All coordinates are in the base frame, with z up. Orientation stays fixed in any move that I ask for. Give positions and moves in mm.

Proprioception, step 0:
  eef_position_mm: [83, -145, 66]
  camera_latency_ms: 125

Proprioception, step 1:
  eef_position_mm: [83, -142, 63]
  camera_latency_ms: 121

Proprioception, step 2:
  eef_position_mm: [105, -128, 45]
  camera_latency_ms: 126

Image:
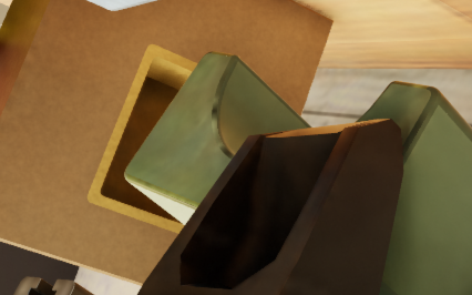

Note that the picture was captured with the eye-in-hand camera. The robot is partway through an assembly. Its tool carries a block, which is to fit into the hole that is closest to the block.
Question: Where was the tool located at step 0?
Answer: [83, -145, 66]
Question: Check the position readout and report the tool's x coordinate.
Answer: 105
